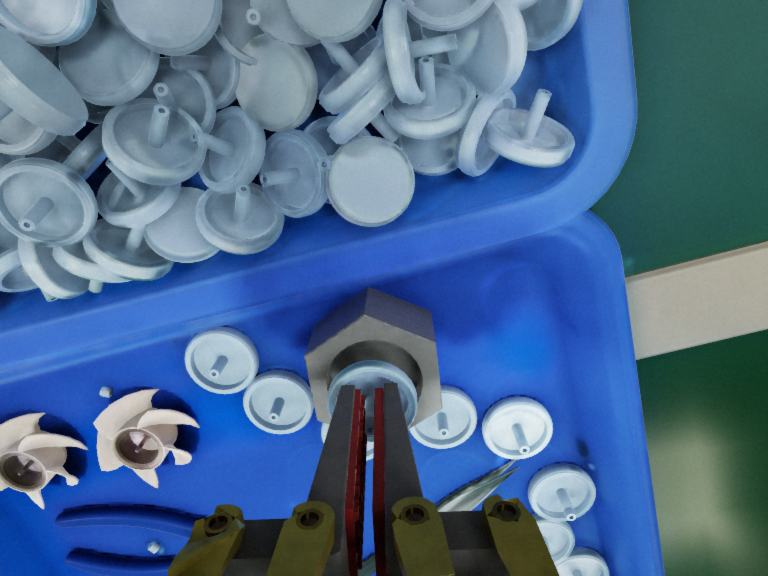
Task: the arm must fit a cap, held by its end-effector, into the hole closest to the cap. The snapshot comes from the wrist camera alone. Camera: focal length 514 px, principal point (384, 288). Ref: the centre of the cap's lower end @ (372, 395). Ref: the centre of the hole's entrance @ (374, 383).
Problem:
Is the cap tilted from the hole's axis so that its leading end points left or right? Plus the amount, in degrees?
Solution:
0 degrees

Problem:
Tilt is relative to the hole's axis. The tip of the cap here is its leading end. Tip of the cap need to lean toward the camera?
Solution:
No

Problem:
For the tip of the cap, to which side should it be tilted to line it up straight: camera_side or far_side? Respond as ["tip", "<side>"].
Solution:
["tip", "far_side"]

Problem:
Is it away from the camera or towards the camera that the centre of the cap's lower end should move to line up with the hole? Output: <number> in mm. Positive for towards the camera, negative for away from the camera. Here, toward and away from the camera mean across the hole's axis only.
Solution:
-3

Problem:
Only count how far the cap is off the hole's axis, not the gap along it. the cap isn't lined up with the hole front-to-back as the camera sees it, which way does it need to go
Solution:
back, away from the camera
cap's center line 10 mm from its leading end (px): (371, 413)
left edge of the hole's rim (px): (326, 379)
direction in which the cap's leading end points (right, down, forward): [0.03, -0.40, 0.92]
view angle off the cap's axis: 35 degrees
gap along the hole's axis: 13 mm
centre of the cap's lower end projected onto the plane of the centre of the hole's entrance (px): (374, 377)
